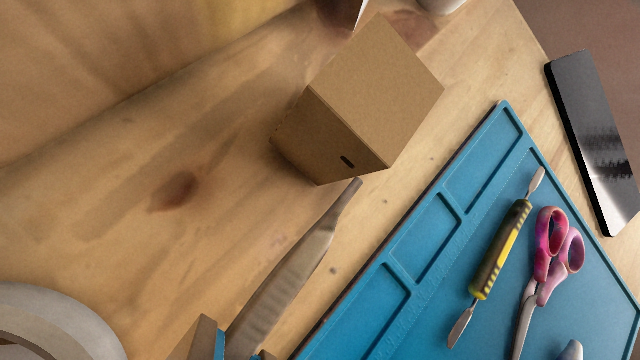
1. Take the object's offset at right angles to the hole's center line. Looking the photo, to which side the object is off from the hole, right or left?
Right
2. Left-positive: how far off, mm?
-6.8 mm
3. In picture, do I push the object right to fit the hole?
No
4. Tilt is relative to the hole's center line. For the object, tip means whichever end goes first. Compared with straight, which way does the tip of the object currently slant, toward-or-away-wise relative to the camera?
Toward the camera
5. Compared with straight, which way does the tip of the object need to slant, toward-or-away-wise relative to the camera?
Away from the camera
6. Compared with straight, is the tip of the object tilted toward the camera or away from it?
The tip is tilted 7° toward the camera.
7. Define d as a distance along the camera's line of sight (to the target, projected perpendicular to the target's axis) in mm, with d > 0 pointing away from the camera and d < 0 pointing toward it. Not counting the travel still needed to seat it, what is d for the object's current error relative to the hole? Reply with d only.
-3.5
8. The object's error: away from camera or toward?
Toward the camera.
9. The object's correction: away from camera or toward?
Away from the camera.
